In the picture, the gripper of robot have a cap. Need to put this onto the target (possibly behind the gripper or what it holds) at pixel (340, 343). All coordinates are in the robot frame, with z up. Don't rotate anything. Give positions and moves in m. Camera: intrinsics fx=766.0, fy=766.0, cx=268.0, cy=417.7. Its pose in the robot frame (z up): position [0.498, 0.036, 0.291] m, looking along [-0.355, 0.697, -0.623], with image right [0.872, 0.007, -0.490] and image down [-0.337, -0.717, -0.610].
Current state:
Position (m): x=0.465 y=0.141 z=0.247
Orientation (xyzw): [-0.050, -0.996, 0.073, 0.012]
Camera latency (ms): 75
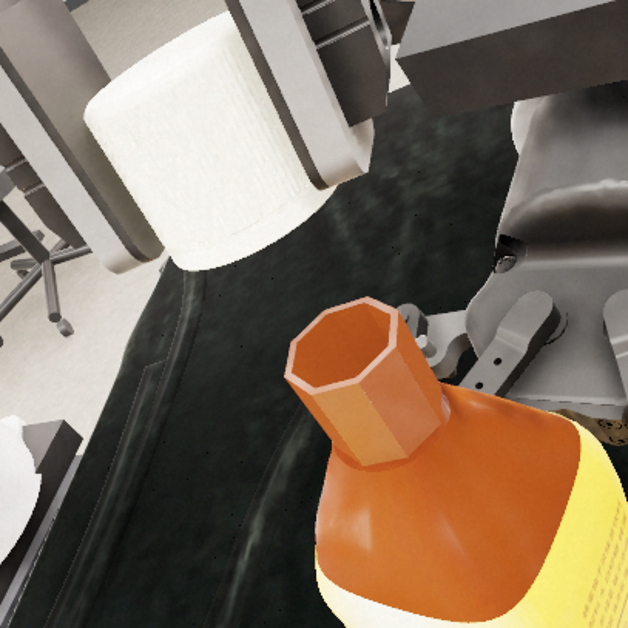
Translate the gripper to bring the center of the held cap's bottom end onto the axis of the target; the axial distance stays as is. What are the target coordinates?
x=0.465 y=0.141 z=0.247
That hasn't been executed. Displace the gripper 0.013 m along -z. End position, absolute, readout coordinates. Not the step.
x=0.465 y=0.141 z=0.234
